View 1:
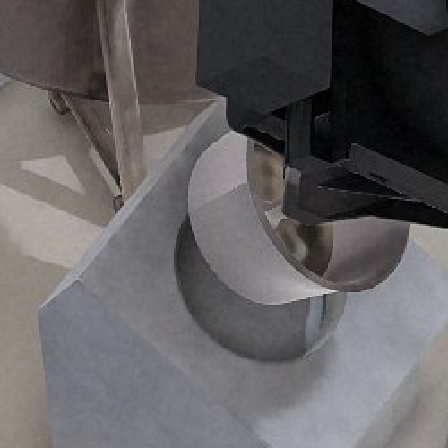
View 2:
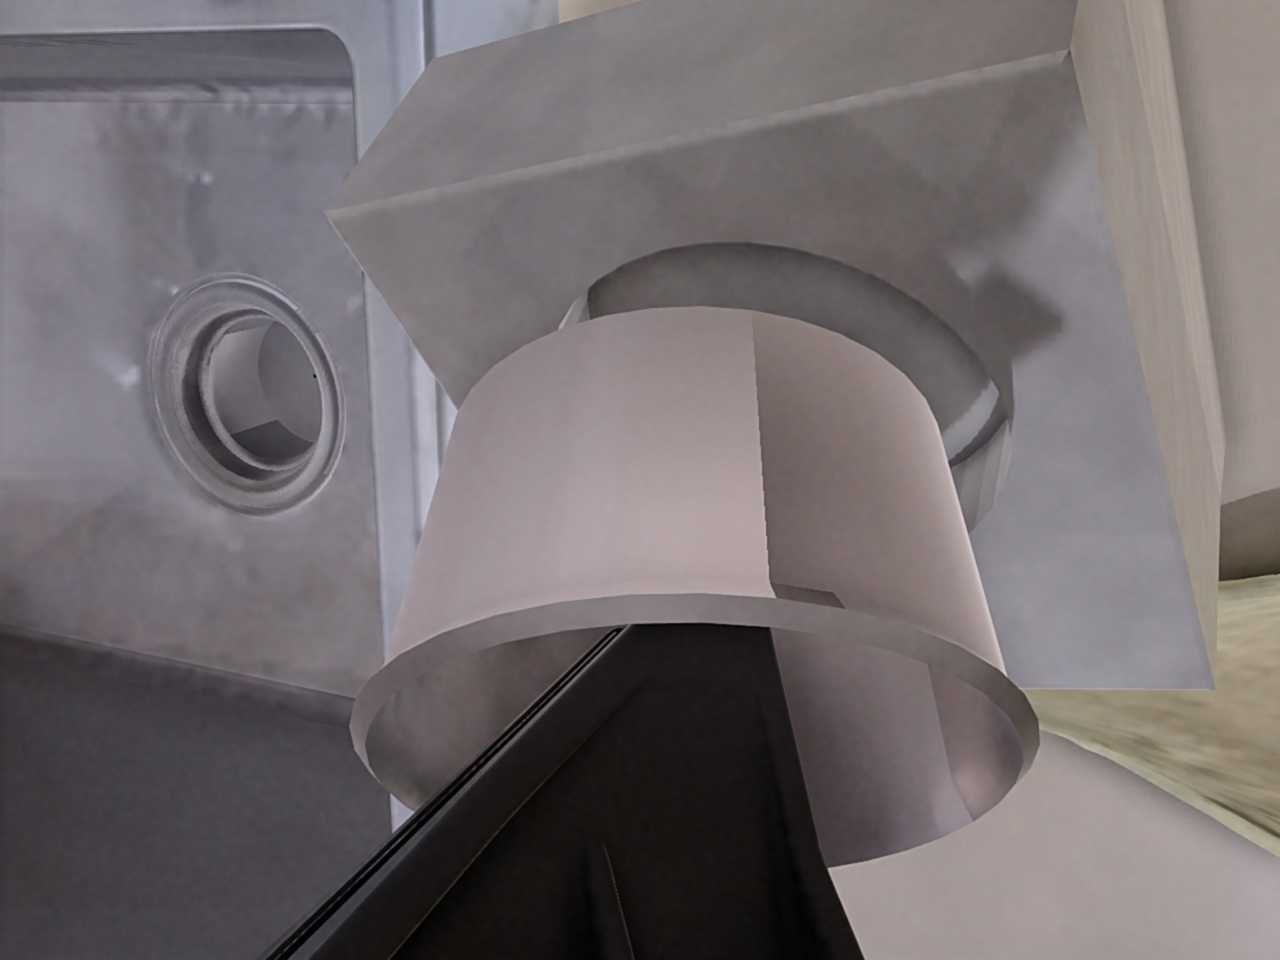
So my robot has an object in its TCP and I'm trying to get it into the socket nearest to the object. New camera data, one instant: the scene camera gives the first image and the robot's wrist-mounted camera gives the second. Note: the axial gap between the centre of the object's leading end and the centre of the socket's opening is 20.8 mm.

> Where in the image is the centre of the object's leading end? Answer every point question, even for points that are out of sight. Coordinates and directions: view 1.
(256, 220)

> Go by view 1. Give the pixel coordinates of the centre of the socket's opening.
(261, 271)

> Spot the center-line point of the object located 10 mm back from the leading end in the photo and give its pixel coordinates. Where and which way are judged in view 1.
(276, 210)

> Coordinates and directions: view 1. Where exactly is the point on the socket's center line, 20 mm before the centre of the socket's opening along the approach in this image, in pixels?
(287, 252)

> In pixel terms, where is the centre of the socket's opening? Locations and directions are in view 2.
(769, 429)

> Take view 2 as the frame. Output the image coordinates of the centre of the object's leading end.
(693, 468)

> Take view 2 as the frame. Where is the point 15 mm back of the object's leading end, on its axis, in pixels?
(692, 581)

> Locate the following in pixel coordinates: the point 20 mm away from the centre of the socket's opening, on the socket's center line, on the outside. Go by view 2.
(732, 544)

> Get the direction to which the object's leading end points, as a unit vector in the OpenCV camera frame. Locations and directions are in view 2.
[0.03, -0.83, 0.56]

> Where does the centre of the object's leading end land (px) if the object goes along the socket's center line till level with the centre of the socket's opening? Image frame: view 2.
(737, 347)

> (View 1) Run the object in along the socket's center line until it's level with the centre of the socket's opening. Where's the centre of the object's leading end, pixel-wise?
(230, 239)

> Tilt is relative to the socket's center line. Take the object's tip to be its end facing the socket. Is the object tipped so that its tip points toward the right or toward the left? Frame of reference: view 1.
Its tip points toward the left.

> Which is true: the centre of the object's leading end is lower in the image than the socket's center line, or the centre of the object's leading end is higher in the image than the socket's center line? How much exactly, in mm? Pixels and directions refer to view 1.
Higher, 9 mm
